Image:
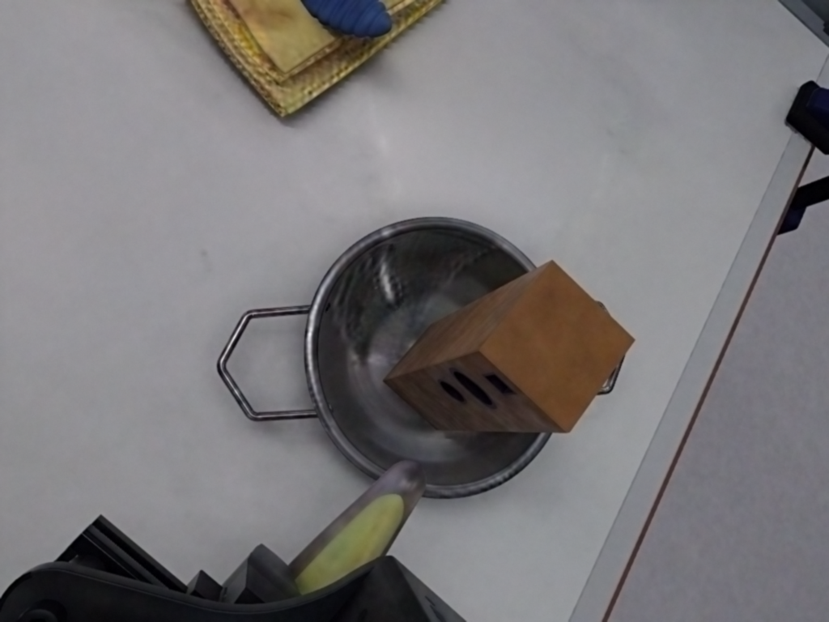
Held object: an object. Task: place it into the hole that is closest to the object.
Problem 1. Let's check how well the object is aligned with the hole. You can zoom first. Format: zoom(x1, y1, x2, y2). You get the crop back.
zoom(280, 270, 620, 610)
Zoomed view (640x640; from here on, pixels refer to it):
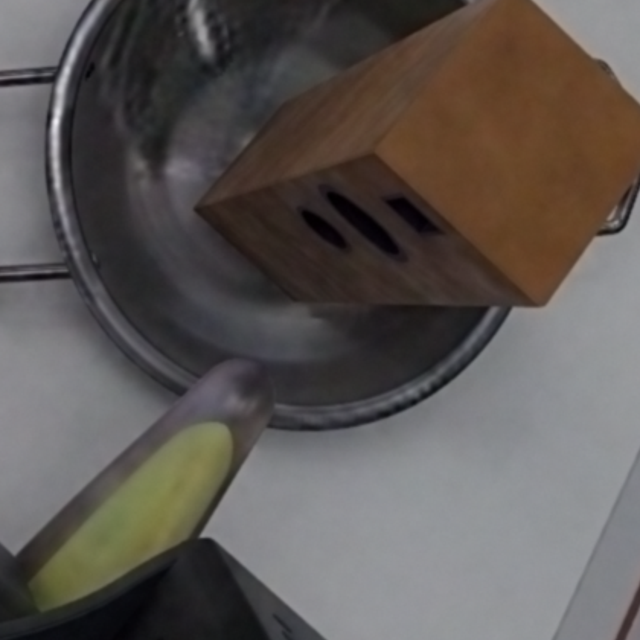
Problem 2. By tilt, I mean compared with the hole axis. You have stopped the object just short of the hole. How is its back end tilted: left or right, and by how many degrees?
Left, 3°
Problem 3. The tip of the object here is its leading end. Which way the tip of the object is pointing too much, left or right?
It points too much to the right.
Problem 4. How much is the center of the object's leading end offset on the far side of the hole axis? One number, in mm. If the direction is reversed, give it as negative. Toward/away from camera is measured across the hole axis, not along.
3
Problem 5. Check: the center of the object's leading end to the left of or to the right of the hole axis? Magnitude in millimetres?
2 mm right
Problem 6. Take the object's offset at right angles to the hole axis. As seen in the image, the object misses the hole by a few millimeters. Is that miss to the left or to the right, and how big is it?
To the right, 2 mm
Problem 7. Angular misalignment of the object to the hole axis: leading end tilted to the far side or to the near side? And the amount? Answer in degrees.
4° to the near side
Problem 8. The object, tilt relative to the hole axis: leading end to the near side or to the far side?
Near side
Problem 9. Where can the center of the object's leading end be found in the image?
(264, 366)
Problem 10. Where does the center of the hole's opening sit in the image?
(363, 223)
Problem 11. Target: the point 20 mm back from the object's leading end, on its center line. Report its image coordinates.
(165, 480)
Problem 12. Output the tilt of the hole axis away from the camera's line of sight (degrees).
74
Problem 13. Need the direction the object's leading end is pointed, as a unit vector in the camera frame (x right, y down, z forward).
[0.67, -0.70, 0.24]
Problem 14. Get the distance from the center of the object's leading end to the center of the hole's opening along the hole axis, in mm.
24
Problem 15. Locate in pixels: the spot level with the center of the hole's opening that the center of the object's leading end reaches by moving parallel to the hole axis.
(368, 234)
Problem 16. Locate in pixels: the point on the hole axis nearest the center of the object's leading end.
(257, 356)
